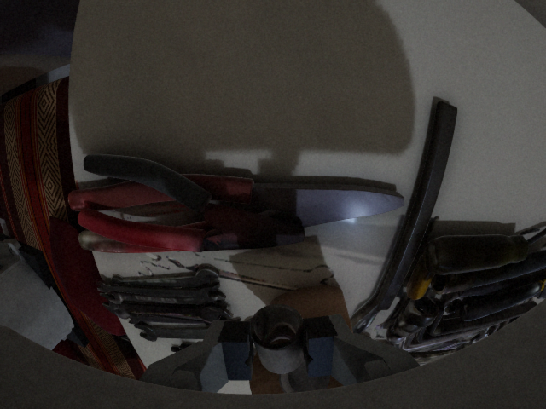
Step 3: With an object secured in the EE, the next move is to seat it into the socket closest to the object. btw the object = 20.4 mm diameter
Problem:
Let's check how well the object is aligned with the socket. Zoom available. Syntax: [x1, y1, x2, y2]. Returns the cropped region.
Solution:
[240, 259, 390, 409]
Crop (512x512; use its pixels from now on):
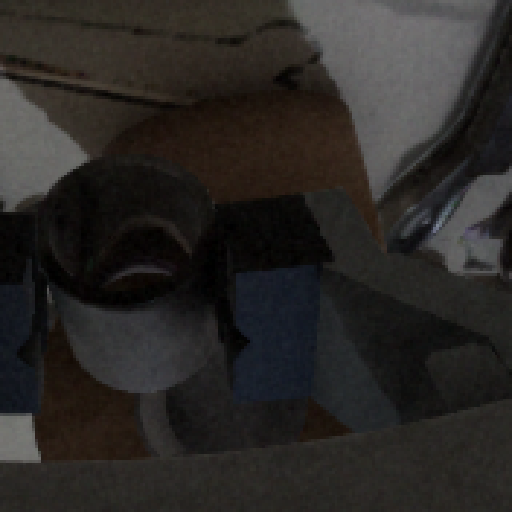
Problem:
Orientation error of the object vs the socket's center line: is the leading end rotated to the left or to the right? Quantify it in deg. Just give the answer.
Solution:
10° left
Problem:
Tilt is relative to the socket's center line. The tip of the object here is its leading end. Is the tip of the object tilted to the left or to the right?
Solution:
The tip is tilted to the left.
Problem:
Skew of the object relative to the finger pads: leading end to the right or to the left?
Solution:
right
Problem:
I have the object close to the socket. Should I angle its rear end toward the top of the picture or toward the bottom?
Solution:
Bottom
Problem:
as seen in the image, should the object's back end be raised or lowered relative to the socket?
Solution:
it should be lowered.
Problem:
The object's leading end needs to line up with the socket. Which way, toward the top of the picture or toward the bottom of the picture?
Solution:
down
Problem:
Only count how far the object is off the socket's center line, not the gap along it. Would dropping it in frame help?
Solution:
Yes
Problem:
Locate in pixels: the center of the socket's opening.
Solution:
(219, 403)
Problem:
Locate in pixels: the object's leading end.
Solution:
(144, 325)
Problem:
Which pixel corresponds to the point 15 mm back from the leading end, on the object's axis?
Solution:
(134, 273)
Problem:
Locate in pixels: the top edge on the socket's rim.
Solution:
(216, 327)
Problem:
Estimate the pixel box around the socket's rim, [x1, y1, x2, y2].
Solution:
[140, 327, 300, 479]
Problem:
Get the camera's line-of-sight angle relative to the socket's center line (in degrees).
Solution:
10
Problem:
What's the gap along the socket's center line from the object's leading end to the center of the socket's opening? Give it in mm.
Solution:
Hard to tell from nearly end-on: roughly 12 to 26 mm. A side view would help.
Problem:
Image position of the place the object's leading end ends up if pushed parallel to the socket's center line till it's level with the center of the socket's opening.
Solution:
(170, 330)
